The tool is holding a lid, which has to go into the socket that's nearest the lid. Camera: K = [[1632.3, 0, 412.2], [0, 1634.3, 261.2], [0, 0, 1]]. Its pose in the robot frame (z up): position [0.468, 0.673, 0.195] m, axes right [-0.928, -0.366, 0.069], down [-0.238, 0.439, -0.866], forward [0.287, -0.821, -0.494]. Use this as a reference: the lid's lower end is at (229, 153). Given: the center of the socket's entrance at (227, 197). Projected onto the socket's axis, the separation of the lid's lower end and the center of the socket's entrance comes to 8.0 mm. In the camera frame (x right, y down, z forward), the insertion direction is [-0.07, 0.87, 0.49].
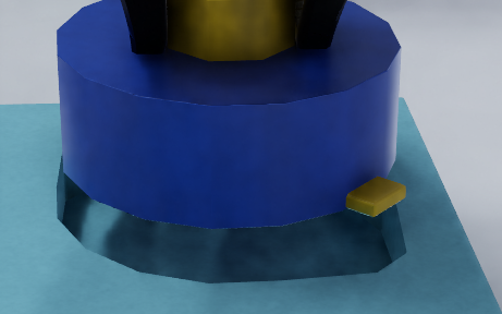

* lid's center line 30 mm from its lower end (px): (229, 21)
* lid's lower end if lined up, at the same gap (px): (227, 163)
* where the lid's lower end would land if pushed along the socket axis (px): (229, 186)
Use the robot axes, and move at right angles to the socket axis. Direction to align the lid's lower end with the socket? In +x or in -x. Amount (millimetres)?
-x, 2 mm
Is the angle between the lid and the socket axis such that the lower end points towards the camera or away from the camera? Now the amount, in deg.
towards, 1 degree
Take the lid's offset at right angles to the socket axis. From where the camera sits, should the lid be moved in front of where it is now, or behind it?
in front
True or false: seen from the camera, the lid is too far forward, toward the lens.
False
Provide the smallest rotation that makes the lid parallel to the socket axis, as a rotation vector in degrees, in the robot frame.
[-1, -1, 0]
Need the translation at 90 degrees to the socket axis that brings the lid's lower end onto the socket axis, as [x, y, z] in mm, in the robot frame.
[-2.0, 4.7, 0.0]
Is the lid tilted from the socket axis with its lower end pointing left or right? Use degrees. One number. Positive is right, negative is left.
+1
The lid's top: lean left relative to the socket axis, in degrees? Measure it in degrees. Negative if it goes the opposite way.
+1
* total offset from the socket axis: 5 mm
